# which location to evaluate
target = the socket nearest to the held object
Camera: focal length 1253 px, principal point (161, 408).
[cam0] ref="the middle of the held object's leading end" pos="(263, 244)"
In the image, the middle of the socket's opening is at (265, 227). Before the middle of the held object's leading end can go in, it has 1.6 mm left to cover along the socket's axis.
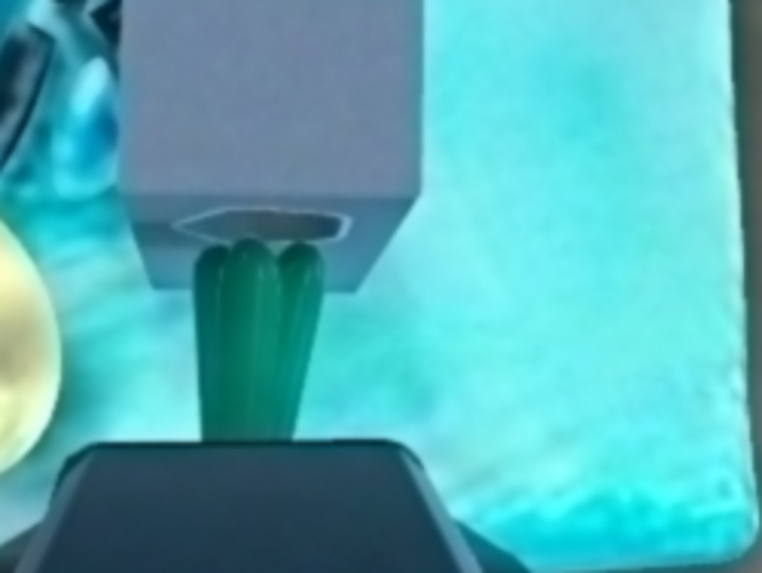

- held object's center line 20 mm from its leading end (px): (257, 396)
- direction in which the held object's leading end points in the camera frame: [0.05, -1.00, 0.07]
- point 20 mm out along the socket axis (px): (261, 382)
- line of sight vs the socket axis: 77.9°
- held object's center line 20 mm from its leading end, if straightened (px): (260, 396)
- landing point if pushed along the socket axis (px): (264, 231)
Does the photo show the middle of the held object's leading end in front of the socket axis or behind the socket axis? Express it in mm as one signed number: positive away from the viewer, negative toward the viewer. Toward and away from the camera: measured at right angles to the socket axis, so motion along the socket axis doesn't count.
+3
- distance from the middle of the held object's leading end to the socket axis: 3 mm
